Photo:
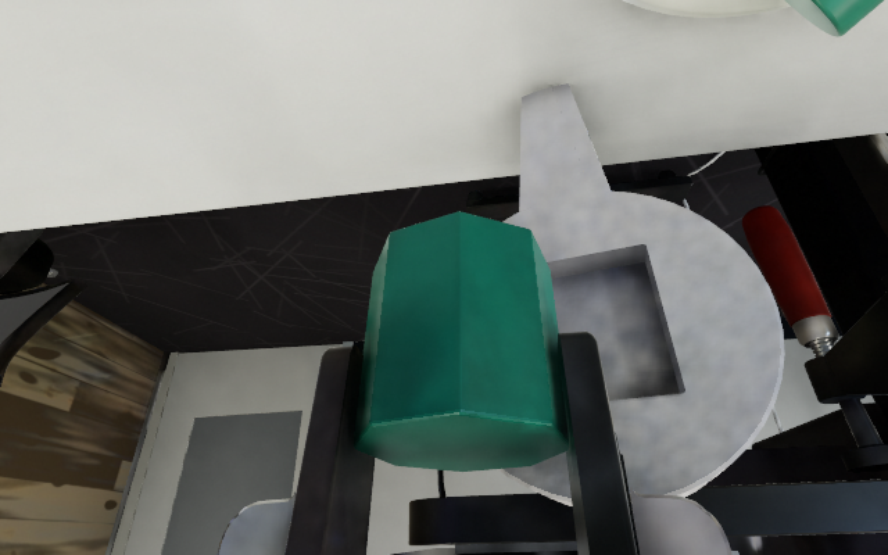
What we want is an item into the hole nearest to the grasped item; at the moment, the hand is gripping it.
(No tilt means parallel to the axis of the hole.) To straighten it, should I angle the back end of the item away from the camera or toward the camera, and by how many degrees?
Toward the camera, 6.1 degrees
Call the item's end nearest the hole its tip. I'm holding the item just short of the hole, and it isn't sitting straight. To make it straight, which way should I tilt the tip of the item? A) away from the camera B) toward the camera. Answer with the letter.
A
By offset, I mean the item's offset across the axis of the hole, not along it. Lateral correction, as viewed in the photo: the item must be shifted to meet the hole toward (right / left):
Right
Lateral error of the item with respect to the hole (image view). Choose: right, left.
Left
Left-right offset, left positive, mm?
27 mm
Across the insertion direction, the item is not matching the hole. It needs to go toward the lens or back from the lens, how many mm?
Back from the lens, 10 mm.
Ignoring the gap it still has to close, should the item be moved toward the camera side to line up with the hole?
No
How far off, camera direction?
10 mm too close to the camera.
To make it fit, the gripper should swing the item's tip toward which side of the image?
Left
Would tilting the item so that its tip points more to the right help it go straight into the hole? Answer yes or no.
no
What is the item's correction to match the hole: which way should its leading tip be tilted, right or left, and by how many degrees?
Left, 3.2 degrees
